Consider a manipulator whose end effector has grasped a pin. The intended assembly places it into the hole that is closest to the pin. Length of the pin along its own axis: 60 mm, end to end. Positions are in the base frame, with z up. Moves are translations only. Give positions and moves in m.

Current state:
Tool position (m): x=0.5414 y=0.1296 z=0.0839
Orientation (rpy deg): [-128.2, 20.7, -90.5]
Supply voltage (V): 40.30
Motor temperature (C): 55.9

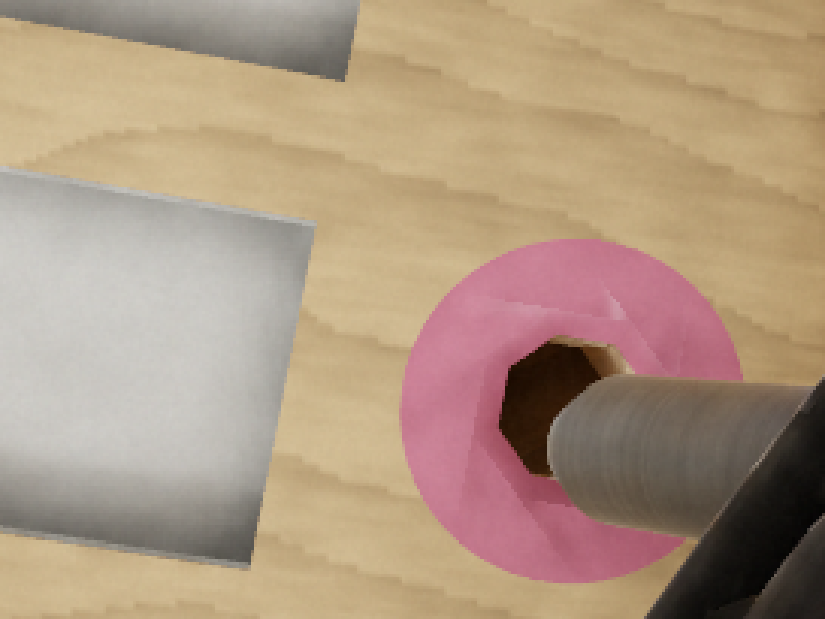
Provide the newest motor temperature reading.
55.9 C
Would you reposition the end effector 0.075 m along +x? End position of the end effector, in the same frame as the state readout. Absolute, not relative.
x=0.6164 y=0.1296 z=0.0839
